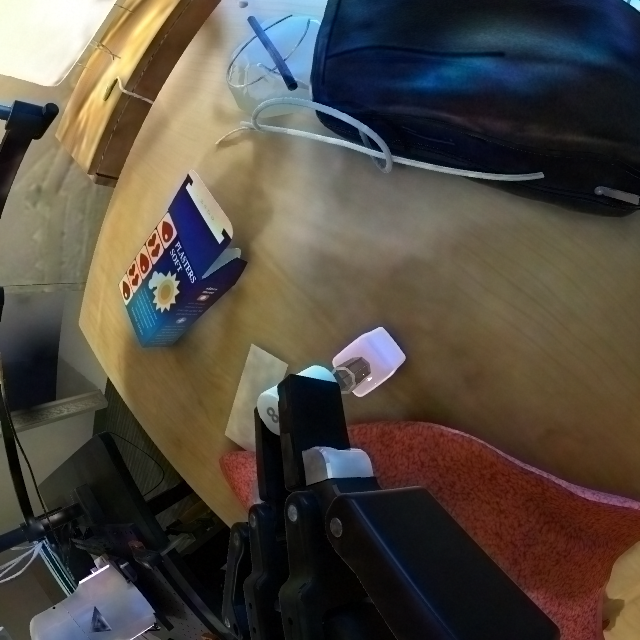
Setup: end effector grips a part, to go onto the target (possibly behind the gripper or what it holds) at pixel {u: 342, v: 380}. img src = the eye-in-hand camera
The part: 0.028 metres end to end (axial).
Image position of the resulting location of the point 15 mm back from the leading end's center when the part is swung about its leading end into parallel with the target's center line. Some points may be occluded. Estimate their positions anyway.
(303, 397)
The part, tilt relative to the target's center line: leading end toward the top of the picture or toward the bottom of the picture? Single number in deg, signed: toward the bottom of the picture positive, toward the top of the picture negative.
-9
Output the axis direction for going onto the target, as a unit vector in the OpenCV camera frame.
[0.43, -0.09, 0.90]
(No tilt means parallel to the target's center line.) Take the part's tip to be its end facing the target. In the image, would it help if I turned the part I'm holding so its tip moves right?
No
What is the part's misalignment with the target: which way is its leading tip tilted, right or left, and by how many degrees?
Right, 13 degrees
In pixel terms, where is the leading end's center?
(321, 385)
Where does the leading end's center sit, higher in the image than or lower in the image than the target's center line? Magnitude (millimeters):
higher, 3 mm
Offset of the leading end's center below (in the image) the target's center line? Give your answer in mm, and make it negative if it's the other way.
-3
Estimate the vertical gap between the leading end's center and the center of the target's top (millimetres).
18 mm
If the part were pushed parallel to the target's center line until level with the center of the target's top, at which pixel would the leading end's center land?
(338, 374)
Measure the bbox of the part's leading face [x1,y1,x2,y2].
[304, 365, 339, 405]
